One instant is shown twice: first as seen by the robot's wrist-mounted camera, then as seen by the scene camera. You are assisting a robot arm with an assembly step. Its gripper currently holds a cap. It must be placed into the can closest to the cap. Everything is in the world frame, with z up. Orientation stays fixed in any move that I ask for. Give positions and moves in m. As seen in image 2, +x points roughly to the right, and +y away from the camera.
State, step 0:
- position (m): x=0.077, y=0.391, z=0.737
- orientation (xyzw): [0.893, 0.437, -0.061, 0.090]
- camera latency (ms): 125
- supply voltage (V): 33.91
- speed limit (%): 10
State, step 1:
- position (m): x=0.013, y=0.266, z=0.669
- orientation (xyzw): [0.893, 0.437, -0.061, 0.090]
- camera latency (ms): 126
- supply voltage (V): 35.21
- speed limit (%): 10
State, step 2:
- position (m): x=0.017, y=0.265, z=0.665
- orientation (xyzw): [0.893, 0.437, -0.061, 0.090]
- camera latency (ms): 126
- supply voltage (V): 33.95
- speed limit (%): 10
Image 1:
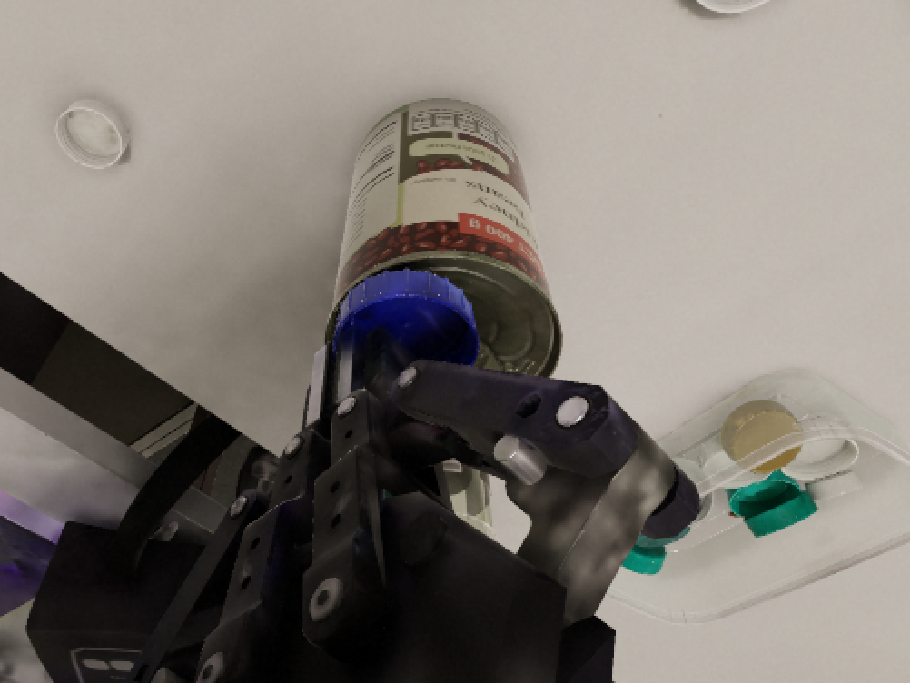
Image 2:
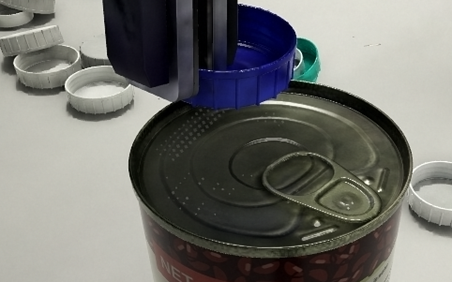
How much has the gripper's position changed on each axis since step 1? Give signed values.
x=0.004, y=-0.001, z=-0.004
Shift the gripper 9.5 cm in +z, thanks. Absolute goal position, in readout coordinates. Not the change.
x=0.017, y=0.265, z=0.760
